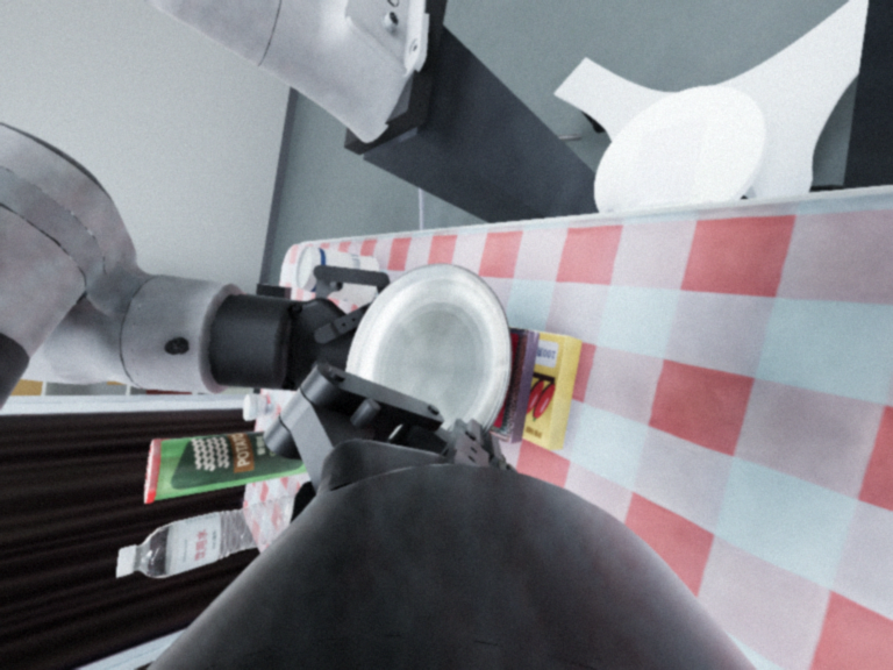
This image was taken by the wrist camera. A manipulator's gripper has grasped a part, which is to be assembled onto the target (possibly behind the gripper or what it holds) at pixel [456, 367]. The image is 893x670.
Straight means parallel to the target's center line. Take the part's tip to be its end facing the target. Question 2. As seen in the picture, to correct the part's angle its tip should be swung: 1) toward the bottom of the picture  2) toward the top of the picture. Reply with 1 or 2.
2
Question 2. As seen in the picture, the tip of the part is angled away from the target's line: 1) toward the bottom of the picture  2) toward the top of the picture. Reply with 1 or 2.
1
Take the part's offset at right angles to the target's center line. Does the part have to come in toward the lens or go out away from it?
out
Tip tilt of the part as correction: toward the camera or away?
As correction, the tip should be tilted 9° toward the camera.
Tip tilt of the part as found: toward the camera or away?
As found, the tip is tilted 9° away from the camera.
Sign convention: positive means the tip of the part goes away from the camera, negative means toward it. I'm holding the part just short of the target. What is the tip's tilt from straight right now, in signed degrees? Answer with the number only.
9
